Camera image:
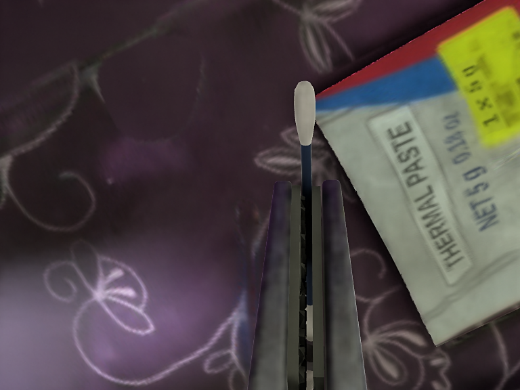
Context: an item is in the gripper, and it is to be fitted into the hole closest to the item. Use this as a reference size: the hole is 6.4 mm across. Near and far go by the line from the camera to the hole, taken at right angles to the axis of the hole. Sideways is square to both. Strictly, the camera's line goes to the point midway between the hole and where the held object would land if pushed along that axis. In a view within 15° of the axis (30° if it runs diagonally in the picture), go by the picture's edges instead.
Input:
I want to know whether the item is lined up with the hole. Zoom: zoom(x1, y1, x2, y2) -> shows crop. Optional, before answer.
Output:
zoom(280, 250, 400, 370)
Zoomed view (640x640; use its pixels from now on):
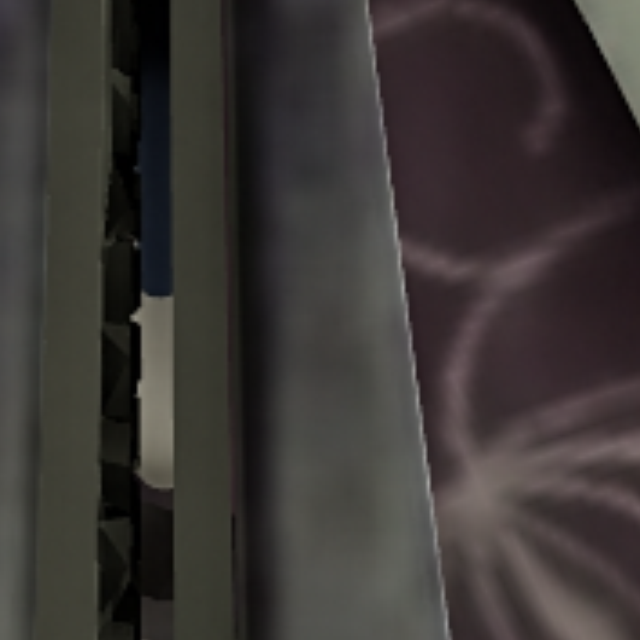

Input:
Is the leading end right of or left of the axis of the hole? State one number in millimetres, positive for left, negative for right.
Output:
+1.4

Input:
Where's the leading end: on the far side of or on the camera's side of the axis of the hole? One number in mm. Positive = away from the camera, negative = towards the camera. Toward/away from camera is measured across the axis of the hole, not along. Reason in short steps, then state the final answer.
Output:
Leading end at (164, 478), hole at (154, 551)
Gap along the axis ≈ 1.6 mm
Pushed straight in, it lands at (153, 497)
Its miss has a component of 45.4 px away from the camera
Scale that way ≈ 13.54 px/mm
Offset = 45.4 / 13.54 = 3.4 mm
=> +3.4

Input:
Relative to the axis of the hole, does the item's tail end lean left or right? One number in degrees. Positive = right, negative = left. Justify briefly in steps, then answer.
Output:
Leading end at (164, 478)
30 mm back along its center line: (153, 60)
If it were straight, that would be at (389, 86)
The difference has a component of 214.9 px left
At about 21.07 px/mm, that's 214.9 / 21.07 = 10.2 mm
Its tail end leans asin(10.2 / 30) = 20° that way, so its leading end points right
=> -20
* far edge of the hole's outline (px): (175, 513)
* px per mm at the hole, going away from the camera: 13.8
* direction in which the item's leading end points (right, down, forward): [0.07, 0.80, 0.59]
